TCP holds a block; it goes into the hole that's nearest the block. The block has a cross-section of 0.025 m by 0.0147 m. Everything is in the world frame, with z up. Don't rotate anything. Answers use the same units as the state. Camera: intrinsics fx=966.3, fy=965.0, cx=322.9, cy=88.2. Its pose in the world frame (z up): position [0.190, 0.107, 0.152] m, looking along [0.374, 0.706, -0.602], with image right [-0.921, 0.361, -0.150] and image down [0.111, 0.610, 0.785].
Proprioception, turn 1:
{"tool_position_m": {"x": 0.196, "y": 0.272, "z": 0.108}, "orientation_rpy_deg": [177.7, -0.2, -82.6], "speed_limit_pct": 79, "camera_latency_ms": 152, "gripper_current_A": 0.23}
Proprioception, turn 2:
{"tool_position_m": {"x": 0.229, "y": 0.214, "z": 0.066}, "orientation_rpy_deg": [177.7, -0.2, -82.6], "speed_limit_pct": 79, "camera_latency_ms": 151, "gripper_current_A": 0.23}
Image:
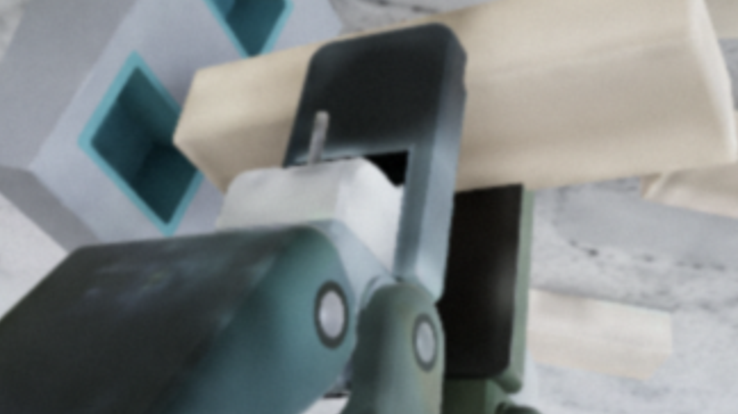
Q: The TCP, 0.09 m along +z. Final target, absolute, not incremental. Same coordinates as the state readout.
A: {"x": 0.229, "y": 0.214, "z": 0.156}

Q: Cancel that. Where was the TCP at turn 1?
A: {"x": 0.196, "y": 0.272, "z": 0.108}

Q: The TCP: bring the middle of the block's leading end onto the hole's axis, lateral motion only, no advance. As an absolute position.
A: {"x": 0.229, "y": 0.218, "z": 0.066}
